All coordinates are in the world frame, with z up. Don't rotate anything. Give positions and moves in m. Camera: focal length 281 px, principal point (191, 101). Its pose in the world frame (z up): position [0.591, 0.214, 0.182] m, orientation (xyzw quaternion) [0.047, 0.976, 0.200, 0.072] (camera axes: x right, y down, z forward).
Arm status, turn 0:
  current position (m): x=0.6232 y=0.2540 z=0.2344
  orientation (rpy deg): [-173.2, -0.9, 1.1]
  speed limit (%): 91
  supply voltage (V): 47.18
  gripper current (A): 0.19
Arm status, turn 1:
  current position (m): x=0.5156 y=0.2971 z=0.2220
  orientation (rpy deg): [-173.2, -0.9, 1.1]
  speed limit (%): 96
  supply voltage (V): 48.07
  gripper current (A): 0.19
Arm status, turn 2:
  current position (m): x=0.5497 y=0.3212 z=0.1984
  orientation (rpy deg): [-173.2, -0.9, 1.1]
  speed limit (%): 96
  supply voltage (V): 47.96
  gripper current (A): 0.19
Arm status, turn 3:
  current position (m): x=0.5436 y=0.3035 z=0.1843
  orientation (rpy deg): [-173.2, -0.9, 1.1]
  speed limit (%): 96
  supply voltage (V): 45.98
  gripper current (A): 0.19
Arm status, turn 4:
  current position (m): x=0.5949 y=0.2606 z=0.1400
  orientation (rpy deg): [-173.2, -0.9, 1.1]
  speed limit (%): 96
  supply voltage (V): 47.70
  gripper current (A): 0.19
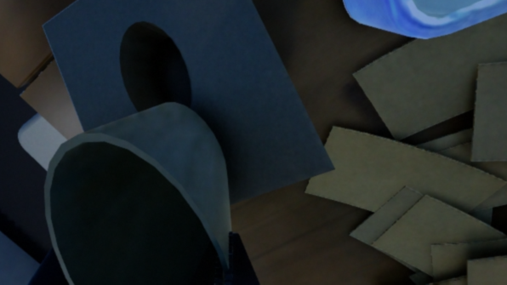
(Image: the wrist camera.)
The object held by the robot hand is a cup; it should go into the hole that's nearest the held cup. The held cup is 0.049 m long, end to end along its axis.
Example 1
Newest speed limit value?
96%
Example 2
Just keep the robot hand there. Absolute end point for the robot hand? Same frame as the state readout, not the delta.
x=0.5949 y=0.2606 z=0.1400
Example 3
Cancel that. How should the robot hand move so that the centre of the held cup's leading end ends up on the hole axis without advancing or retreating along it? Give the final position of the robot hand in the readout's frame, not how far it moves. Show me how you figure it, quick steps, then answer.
Now at x=0.5949 y=0.2606 z=0.1400
Move by x=0.0136 y=-0.0237 z=-0.0124
x: 0.5949 + 0.0136 = 0.6085
y: 0.2606 - 0.0237 = 0.2369
z: 0.1400 - 0.0124 = 0.1276
Final answer: x=0.6085 y=0.2369 z=0.1276
